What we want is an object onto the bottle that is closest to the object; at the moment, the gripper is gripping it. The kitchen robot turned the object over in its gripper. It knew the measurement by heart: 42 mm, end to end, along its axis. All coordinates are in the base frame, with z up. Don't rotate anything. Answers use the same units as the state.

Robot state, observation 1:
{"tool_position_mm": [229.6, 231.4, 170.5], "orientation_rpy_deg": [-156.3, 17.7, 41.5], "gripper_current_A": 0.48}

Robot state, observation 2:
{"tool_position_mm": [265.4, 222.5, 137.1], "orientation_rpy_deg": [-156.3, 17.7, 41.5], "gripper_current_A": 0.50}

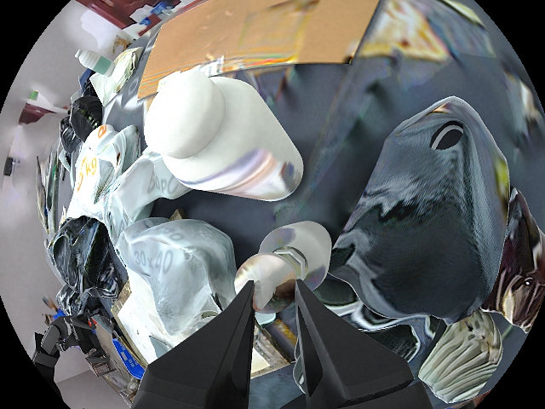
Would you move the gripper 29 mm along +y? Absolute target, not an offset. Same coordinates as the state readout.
[265.4, 251.5, 137.1]
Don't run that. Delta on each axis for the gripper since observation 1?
[35.8, -8.9, -33.4]
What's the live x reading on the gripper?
265.4
